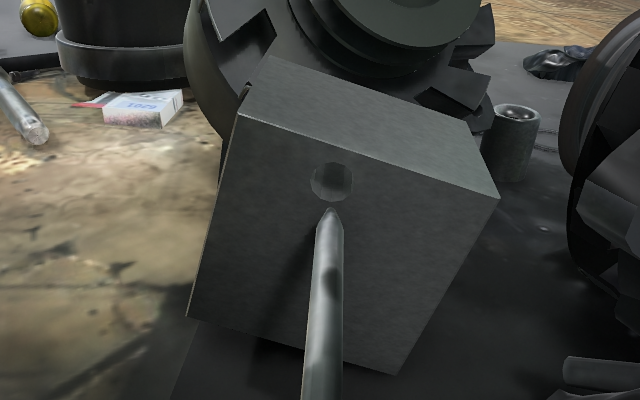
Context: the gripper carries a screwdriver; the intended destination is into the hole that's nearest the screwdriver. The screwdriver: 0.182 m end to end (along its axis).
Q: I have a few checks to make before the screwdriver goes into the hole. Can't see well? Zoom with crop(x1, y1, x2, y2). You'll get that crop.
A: crop(270, 140, 420, 290)
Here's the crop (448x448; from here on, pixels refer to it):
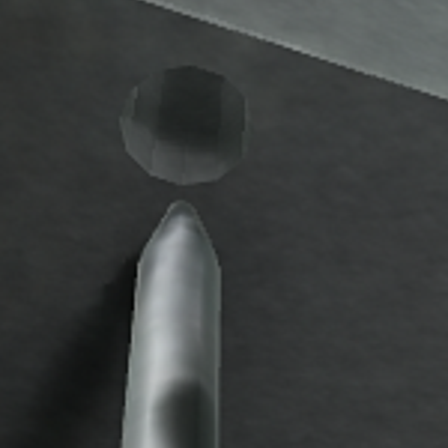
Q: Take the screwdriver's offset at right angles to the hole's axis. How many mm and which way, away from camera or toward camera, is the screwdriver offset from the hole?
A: 4.8 mm away from the camera.
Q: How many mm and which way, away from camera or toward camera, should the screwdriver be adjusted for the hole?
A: 4.8 mm toward the camera.
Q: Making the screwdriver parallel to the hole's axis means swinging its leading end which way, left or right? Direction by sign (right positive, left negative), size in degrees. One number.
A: 1
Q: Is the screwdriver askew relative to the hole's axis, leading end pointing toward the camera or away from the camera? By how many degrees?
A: 1 deg away
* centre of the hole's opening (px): (186, 126)
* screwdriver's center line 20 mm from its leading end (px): (174, 353)
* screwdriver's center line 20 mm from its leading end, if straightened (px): (167, 356)
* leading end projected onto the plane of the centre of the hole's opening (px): (185, 176)
